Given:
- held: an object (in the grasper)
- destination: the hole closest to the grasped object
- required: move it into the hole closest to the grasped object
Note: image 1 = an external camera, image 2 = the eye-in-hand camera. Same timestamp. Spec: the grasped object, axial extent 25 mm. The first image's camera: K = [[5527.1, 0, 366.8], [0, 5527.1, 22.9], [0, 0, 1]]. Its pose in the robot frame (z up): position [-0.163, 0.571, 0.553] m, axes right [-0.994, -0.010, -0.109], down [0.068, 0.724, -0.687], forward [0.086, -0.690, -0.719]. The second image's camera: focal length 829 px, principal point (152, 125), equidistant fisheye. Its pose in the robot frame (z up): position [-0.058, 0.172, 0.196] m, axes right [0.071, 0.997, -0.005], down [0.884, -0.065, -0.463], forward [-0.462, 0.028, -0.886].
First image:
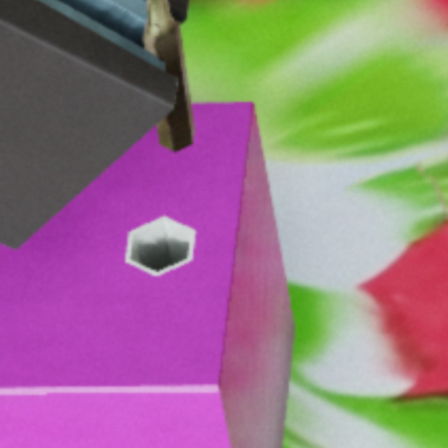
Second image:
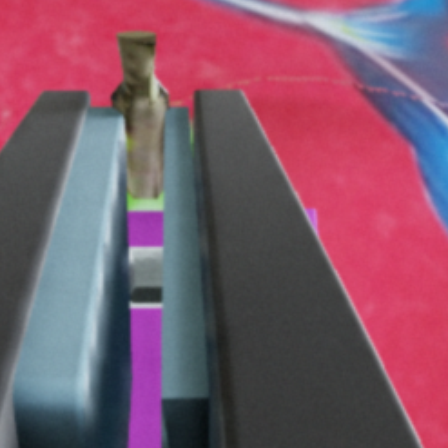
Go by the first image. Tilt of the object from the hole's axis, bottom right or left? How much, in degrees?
Left, 2 deg
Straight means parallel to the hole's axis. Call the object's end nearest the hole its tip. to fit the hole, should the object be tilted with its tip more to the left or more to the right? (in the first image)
right
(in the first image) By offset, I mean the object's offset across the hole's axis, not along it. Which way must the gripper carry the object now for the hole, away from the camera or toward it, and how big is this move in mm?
Away from the camera, 0.9 mm.
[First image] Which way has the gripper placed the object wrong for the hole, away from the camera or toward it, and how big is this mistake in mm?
Toward the camera, 0.9 mm.
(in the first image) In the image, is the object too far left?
No
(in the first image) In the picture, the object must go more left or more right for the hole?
More left
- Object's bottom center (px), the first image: (177, 138)
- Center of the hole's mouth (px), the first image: (160, 246)
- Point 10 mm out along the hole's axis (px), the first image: (147, 185)
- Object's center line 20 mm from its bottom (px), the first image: (157, 7)
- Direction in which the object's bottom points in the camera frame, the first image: [0.08, 0.70, 0.71]
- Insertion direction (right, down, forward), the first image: [0.11, 0.69, 0.72]
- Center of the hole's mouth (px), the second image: (148, 276)
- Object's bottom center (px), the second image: (145, 183)
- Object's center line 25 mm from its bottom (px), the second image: (136, 34)
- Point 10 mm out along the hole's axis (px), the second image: (147, 248)
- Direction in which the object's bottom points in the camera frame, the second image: [0.02, 0.49, 0.87]
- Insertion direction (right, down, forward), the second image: [0.01, 0.46, 0.89]
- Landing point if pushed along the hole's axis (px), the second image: (147, 242)
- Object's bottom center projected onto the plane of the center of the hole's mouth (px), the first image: (198, 244)
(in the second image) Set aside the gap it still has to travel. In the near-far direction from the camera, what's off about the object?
It's too far from the camera.
